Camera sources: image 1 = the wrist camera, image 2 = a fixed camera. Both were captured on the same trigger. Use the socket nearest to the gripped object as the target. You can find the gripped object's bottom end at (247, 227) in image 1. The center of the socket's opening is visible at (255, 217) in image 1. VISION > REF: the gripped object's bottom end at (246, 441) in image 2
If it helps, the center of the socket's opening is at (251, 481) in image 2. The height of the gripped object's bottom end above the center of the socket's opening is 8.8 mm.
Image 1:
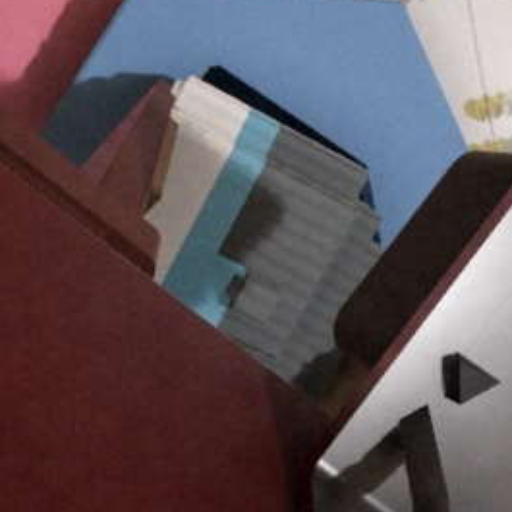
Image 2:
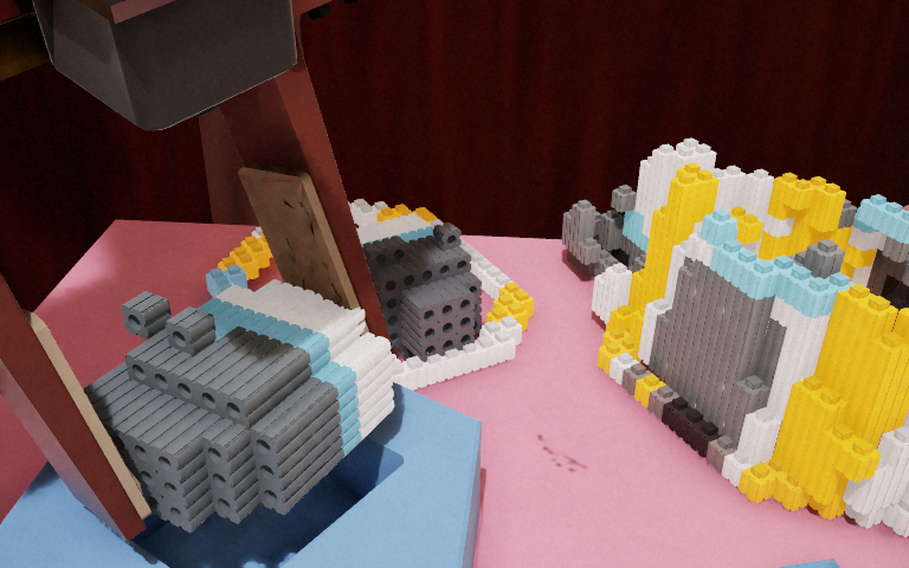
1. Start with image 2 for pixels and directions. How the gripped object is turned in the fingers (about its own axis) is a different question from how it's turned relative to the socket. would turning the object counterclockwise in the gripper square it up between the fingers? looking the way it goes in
no
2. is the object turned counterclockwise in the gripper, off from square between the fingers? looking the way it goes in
yes
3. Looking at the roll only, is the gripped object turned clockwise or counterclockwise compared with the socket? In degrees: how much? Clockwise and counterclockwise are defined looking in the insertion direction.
counterclockwise, 6 degrees
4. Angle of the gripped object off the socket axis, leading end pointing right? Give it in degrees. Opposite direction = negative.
+1
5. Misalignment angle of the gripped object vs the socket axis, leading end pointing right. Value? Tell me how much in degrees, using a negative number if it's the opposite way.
+1
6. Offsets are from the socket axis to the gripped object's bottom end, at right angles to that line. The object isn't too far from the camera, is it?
Yes, it is.
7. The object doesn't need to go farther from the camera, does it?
No, it doesn't.
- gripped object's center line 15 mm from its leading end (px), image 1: (249, 242)
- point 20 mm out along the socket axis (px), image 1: (258, 234)
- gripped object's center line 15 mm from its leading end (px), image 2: (236, 378)
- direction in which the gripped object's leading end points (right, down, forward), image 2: [0.02, 0.86, 0.50]
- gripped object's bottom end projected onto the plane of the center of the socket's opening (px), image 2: (251, 475)
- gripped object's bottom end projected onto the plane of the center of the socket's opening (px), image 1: (246, 220)
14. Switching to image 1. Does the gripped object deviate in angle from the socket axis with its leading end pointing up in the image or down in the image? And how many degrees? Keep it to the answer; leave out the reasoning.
up, 1 degree
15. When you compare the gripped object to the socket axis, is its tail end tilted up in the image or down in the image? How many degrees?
down, 1 degree
